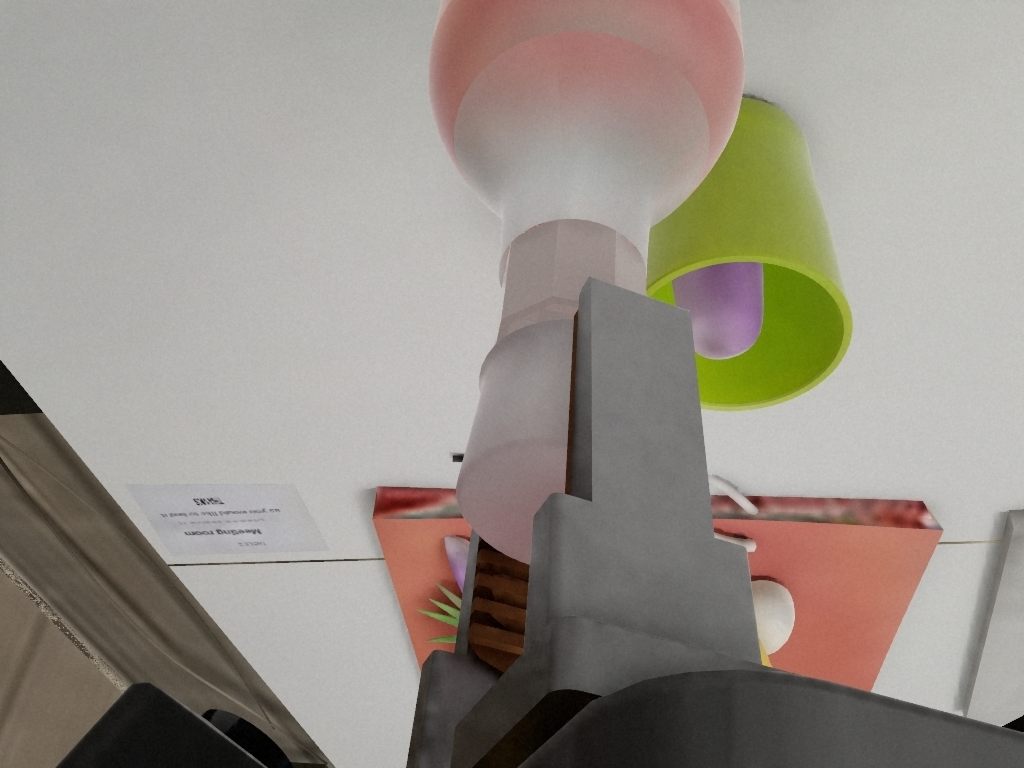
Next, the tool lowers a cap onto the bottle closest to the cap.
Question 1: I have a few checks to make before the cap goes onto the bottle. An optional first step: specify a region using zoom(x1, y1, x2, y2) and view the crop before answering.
zoom(440, 220, 780, 560)
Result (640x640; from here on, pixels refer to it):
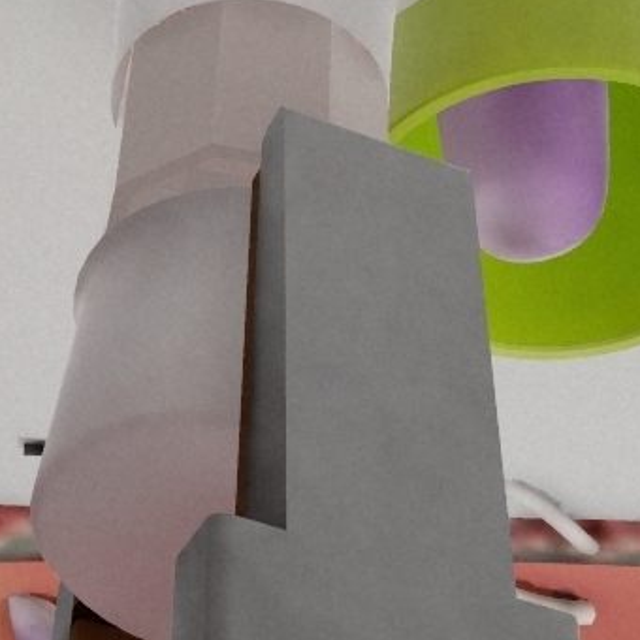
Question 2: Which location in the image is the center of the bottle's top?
(240, 248)
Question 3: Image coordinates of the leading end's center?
(265, 332)
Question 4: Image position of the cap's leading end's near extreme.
(276, 188)
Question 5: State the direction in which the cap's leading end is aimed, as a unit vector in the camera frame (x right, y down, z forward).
[0.17, -0.71, 0.68]
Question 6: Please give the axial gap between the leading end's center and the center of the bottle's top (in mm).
9 mm
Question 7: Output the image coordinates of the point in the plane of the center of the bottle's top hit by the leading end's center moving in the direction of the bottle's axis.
(270, 251)
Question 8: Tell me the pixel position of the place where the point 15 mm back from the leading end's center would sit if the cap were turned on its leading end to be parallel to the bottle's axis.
(257, 483)
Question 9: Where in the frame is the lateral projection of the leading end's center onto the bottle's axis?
(234, 330)
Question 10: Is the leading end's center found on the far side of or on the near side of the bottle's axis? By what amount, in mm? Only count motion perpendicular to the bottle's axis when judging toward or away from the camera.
0 mm
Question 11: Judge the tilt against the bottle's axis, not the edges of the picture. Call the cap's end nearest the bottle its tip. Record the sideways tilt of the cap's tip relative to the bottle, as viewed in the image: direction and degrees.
Right, 5°
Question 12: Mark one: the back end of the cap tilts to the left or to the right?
left
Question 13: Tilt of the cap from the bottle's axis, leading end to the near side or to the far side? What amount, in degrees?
far side, 2°
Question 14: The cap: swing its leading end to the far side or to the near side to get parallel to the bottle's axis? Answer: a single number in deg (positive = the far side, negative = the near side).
-2
